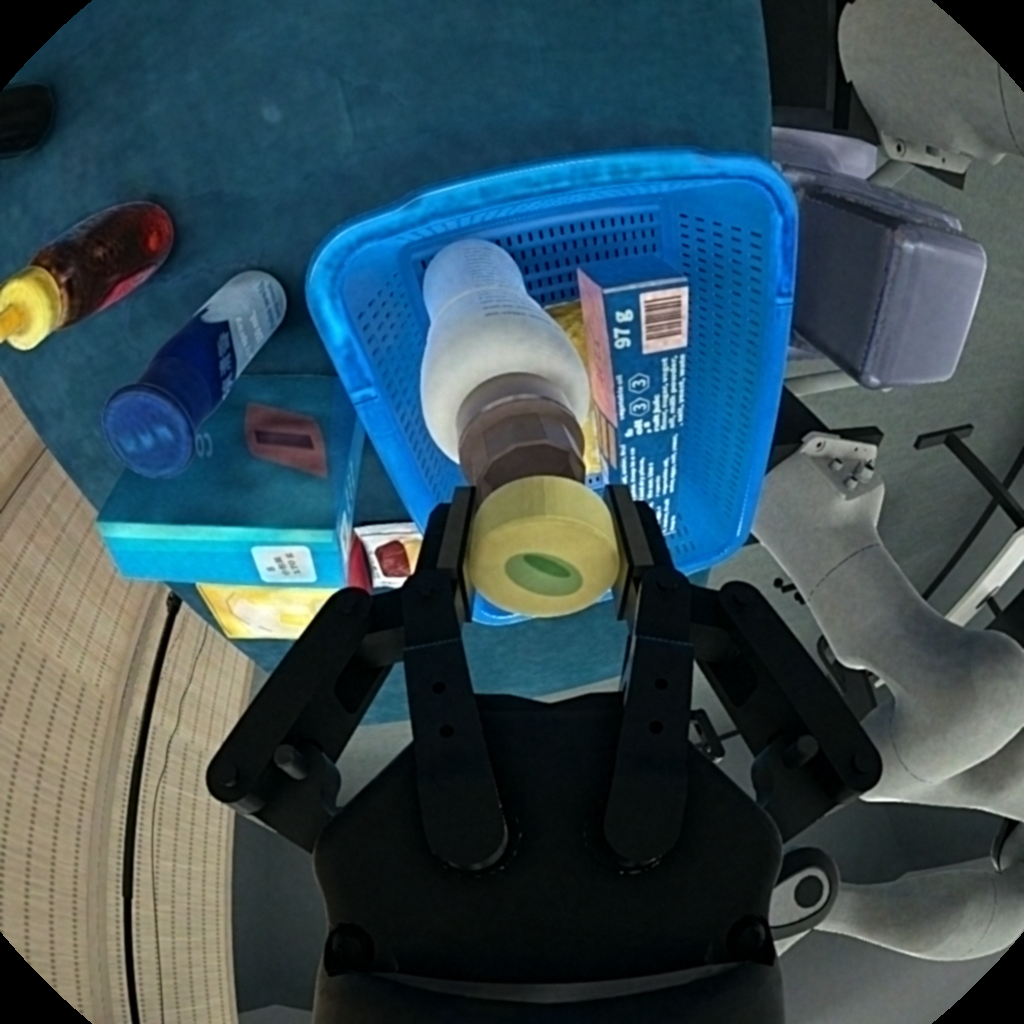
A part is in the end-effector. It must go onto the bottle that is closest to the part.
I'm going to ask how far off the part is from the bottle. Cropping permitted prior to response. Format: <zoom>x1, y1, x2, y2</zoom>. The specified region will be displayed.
<zoom>420, 410, 650, 640</zoom>
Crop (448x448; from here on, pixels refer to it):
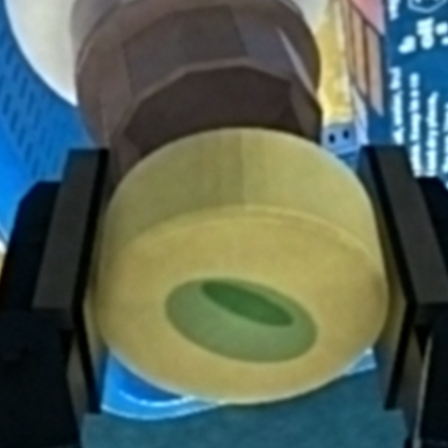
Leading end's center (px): (239, 230)
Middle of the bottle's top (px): (218, 148)
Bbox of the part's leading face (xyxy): [105, 123, 371, 318]
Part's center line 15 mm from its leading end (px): (242, 306)
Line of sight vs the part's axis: 44 degrees
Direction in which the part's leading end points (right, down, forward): [0.02, -0.67, 0.75]
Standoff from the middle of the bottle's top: 13 mm
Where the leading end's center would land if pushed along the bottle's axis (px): (223, 174)
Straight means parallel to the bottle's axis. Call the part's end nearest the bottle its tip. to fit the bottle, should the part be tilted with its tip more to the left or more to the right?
left
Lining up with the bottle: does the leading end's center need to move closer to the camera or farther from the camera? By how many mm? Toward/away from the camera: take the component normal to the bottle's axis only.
Closer, 6 mm
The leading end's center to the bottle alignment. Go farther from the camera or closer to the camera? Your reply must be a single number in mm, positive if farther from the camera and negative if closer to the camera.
-6
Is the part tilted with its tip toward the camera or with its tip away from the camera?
It's tilted 5° with its tip away from the camera.
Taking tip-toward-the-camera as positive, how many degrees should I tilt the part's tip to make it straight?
5 degrees
